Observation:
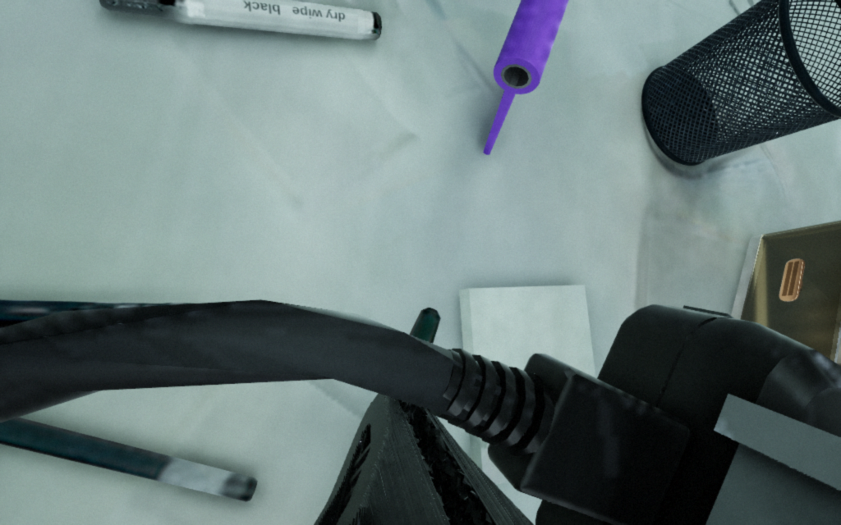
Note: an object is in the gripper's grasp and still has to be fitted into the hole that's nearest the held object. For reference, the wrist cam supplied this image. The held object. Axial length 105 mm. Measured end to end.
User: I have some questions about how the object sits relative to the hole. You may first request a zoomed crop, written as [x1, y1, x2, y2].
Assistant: [200, 0, 580, 380]
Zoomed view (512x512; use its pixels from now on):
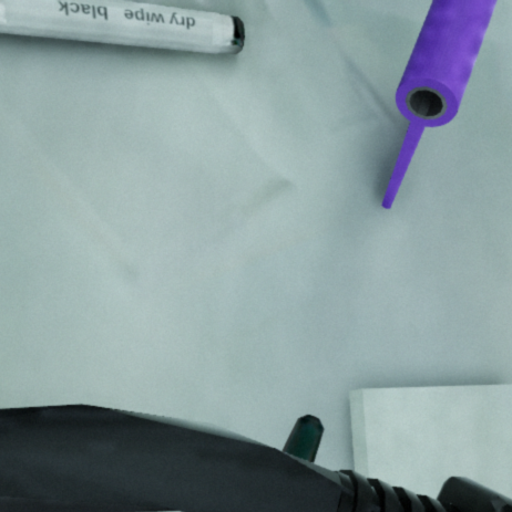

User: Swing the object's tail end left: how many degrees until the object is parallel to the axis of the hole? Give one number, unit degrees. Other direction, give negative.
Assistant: -1

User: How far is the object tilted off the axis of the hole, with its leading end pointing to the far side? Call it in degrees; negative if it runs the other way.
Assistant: 1

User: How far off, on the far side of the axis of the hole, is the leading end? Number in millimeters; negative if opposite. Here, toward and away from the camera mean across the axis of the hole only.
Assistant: 6.1

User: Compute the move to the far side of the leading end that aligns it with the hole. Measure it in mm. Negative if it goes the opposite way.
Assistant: -6.1

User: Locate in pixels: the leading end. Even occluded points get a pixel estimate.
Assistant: (313, 417)

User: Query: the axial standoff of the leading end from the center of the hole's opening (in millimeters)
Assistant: 110.4

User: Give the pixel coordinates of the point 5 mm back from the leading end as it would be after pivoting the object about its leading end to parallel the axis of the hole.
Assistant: (307, 433)

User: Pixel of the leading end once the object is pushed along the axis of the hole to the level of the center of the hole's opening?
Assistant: (426, 117)

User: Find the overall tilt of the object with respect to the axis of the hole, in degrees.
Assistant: 1
